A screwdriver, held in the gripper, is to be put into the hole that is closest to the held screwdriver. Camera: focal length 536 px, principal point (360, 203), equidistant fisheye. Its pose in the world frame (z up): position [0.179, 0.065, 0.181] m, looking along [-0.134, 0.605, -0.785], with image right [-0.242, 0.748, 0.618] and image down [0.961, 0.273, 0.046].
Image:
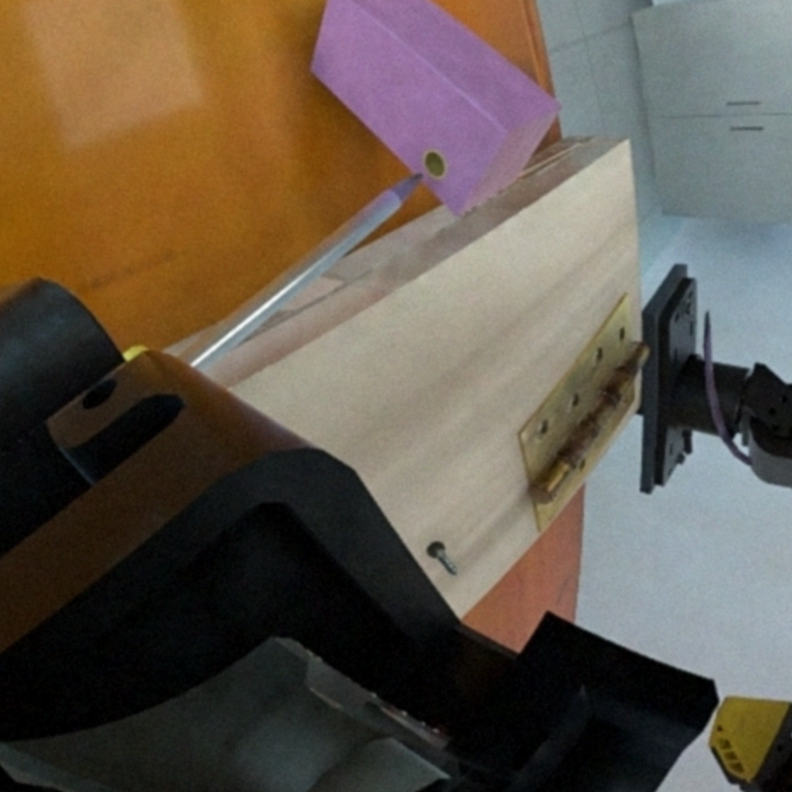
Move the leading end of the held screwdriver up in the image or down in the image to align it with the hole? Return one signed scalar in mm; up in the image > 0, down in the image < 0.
+1.1

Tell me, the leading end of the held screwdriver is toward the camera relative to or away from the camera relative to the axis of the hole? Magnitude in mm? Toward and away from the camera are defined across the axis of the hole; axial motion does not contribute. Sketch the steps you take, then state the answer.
Leading end at (421, 175), hole at (434, 164)
Gap along the axis ≈ 2.9 mm
Pushed straight in, it lands at (428, 171)
Its miss has a component of 8.5 px away from the camera
Scale that way ≈ 2.55 px/mm
Offset = 8.5 / 2.55 = 3.3 mm
Answer: Away, 3.3 mm

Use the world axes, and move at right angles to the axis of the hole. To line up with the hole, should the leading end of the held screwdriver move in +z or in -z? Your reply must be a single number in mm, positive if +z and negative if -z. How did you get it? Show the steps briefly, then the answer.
Move down in the image ≈ -1.1 mm, along [0.76, 0.57, 0.31]
Move away from the camera ≈ -3.4 mm, along [0.25, 0.18, -0.95]
z: -1.1 × 0.31 + -3.4 × -0.95 = 2.9 mm
Answer: +2.9

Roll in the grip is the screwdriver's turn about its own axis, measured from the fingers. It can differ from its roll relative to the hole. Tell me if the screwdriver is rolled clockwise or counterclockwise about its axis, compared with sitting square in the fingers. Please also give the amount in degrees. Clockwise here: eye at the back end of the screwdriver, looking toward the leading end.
Hard to tell from this view: somewhere between 22° counterclockwise and 50° counterclockwise. A closer look or another angle would help.

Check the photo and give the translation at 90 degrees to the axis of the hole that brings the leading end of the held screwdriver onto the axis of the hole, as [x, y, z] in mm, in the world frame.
[-1.7, -1.3, 2.9]

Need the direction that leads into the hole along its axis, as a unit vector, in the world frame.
[-0.60, 0.80, 0.00]

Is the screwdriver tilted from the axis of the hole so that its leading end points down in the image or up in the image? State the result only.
Up

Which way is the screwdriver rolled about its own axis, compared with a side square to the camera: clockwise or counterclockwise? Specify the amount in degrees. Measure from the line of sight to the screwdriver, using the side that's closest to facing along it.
Hard to tell from this view: probably between 12° clockwise and 15° counterclockwise. A closer look or another angle would help.

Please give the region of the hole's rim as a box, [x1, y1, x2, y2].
[425, 151, 444, 176]

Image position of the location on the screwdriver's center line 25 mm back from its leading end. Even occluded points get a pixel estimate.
(361, 225)

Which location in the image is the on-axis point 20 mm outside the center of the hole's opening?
(380, 190)

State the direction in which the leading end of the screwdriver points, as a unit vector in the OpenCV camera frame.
[0.64, -0.50, 0.58]

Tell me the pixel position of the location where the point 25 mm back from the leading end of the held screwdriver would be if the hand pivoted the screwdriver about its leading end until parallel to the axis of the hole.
(350, 209)
